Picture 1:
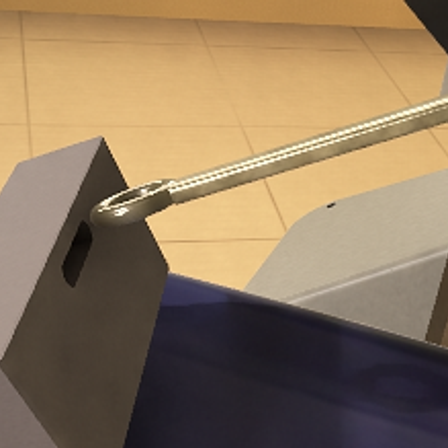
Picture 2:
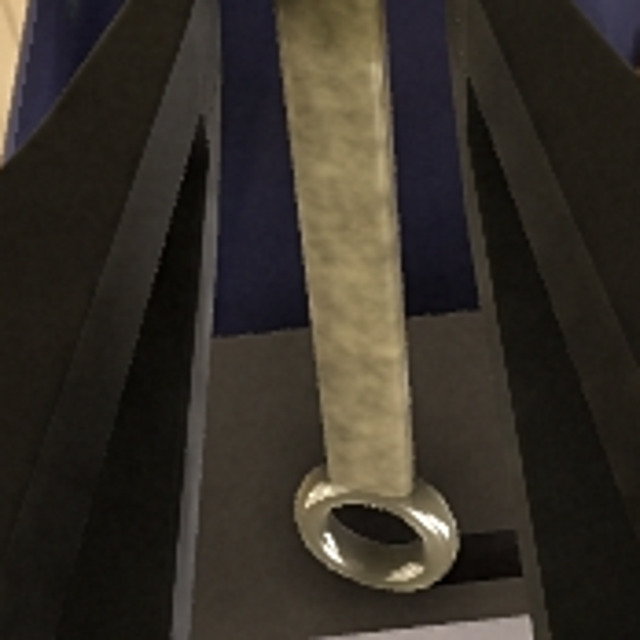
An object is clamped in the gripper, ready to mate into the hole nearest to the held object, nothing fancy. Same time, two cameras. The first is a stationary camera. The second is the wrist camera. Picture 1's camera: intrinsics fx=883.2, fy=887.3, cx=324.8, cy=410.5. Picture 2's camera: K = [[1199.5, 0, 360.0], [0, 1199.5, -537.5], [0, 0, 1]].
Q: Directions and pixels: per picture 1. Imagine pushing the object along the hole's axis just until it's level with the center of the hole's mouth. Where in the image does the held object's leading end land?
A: [83, 219]
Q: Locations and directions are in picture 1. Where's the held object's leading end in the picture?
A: [94, 216]
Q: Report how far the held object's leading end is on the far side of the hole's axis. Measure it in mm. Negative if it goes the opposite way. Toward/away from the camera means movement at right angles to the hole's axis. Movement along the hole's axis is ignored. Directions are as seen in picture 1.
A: 7.3
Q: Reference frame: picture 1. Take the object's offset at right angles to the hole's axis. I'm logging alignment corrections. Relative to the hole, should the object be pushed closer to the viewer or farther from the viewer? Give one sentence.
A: It should be pushed closer to the viewer.
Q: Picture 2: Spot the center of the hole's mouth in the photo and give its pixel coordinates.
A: [458, 559]
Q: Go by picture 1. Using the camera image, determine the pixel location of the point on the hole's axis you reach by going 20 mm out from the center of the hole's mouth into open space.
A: [176, 223]
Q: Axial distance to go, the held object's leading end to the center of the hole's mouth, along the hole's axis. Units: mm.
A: 2.3 mm
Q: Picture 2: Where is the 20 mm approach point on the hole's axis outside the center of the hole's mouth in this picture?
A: [448, 443]
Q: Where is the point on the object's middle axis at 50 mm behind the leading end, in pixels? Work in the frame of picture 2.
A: [351, 261]
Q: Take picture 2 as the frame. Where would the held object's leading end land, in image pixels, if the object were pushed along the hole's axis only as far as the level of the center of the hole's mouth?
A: [381, 588]
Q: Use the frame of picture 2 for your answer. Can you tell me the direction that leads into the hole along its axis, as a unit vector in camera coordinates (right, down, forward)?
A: [0.08, 0.94, 0.33]
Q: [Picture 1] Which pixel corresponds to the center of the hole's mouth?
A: [78, 252]
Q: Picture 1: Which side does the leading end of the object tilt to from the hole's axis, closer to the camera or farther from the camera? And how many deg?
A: farther, 1 degree
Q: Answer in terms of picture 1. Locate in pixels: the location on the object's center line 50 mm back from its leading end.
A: [342, 139]
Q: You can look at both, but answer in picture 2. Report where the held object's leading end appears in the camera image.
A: [380, 575]
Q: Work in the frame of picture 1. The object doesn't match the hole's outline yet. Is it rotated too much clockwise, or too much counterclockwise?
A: It's rotated too much clockwise.
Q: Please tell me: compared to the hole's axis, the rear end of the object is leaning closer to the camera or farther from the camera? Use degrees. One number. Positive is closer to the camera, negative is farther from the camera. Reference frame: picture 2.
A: 1
